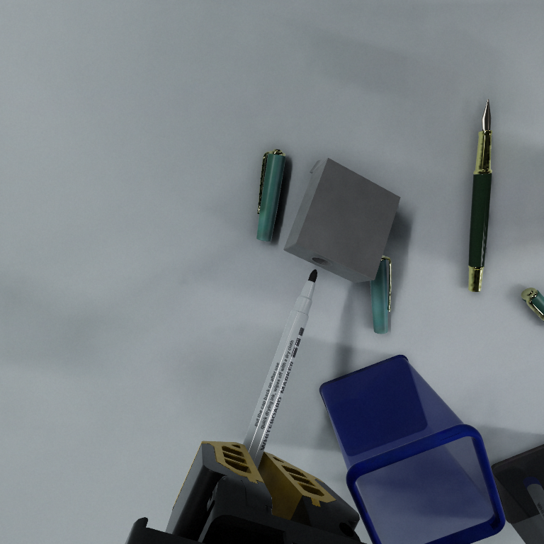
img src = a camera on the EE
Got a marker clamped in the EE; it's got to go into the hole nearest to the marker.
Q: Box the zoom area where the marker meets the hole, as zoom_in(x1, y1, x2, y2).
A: zoom_in(260, 220, 360, 320)
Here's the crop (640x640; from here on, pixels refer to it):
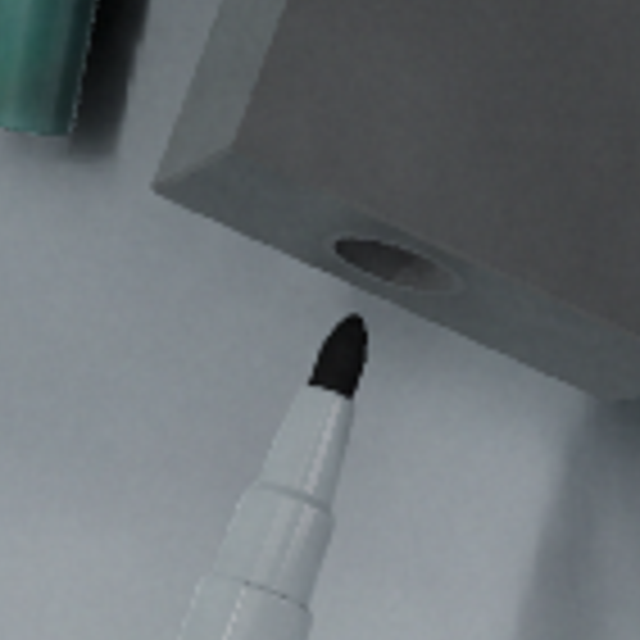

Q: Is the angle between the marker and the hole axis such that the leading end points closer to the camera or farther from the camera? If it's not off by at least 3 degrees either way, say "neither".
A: neither

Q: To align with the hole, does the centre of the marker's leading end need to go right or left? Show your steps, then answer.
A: Leading end at (356, 315), hole at (393, 265)
Gap along the axis ≈ 6.1 mm
Pushed straight in, it lands at (377, 259)
Its miss has a component of 17.7 px left
Scale that way ≈ 10.32 px/mm
Offset = 17.7 / 10.32 = 1.7 mm
So: Right

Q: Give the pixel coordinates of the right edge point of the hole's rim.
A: (454, 285)

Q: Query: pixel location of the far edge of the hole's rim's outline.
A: (387, 281)

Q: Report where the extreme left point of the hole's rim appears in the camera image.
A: (333, 244)

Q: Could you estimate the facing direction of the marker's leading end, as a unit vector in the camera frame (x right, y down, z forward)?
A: [0.35, -0.91, 0.23]

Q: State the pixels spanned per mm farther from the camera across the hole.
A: 2.9

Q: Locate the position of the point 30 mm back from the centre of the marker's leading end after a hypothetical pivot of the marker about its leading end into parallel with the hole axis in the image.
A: (253, 606)

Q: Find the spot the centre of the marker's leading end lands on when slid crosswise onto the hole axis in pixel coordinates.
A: (373, 321)

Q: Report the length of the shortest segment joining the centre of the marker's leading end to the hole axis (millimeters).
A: 1.7 mm
